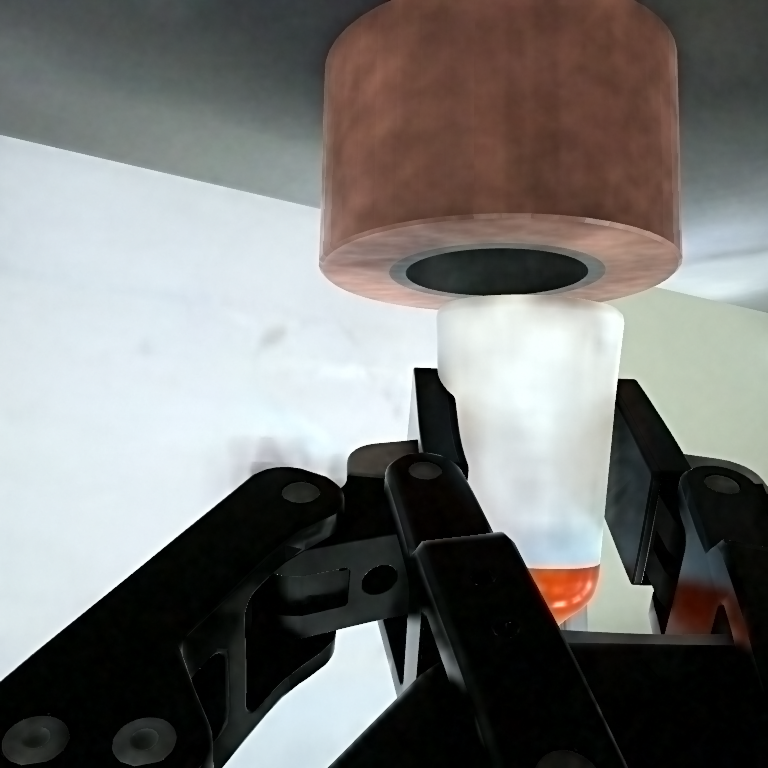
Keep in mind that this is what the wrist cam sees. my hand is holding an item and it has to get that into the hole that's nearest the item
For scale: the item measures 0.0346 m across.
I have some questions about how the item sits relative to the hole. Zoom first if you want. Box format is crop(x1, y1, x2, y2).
crop(300, 40, 740, 480)
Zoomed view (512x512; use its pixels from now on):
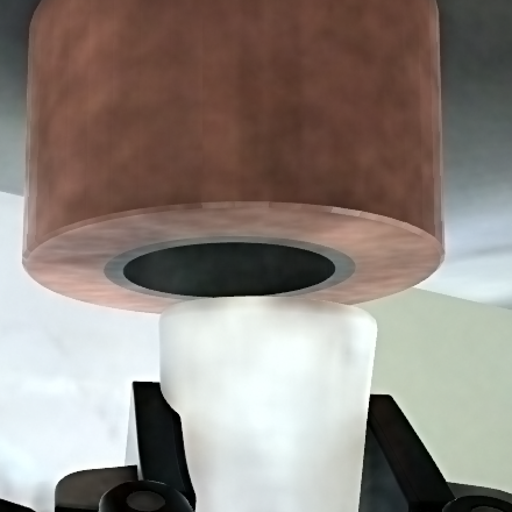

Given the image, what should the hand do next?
Tilt the item's back end 2° right and 4° towards the camera, pivoting on its leading end. Move the item 0.6 cm left and 0.5 cm away from the camera. Then slide it straight in.

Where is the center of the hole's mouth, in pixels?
(227, 272)

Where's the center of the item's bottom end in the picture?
(266, 312)

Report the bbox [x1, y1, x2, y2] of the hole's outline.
[123, 242, 335, 297]

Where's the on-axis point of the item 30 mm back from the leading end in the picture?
(258, 499)

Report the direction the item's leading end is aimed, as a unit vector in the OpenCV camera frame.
[0.05, -1.00, 0.06]

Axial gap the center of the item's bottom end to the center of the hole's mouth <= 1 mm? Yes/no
no

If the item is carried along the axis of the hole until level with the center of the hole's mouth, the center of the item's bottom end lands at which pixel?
(266, 263)
